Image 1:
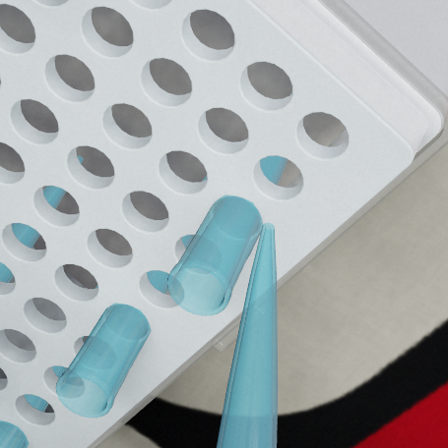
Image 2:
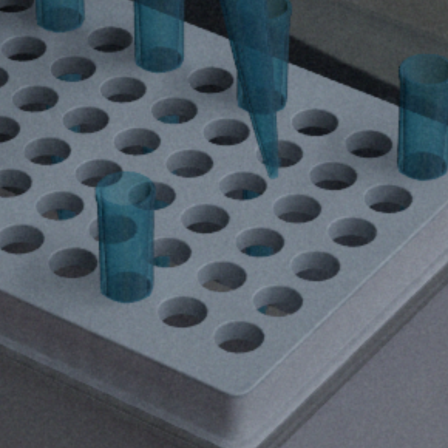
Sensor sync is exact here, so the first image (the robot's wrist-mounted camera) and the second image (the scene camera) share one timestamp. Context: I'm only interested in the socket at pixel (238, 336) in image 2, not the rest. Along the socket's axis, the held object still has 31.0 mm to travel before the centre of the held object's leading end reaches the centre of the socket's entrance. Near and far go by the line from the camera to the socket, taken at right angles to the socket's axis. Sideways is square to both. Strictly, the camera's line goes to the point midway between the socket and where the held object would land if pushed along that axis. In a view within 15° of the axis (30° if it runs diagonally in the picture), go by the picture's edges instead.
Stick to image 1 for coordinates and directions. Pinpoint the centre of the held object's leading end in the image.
(268, 227)
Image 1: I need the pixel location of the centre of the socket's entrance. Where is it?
(321, 136)
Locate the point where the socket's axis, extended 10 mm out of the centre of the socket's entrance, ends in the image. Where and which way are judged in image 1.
(304, 172)
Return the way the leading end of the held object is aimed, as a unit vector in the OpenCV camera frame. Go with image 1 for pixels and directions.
[0.01, -0.74, 0.67]
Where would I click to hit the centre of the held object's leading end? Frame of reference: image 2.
(273, 175)
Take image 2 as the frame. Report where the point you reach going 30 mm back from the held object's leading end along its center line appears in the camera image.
(249, 35)
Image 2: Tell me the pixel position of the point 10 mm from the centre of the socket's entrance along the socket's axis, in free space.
(239, 285)
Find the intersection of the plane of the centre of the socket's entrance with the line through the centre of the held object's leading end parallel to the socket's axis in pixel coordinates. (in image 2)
(270, 337)
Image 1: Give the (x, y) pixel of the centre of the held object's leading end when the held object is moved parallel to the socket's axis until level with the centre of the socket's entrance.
(327, 107)
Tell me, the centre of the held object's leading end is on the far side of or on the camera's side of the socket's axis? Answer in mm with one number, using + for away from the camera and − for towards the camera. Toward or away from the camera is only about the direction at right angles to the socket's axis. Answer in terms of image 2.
-0.3
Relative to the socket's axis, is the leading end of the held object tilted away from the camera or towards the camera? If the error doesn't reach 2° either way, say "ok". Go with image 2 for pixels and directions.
away
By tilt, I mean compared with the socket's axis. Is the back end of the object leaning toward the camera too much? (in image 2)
Yes
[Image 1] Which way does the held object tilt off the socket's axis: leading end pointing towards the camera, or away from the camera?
towards
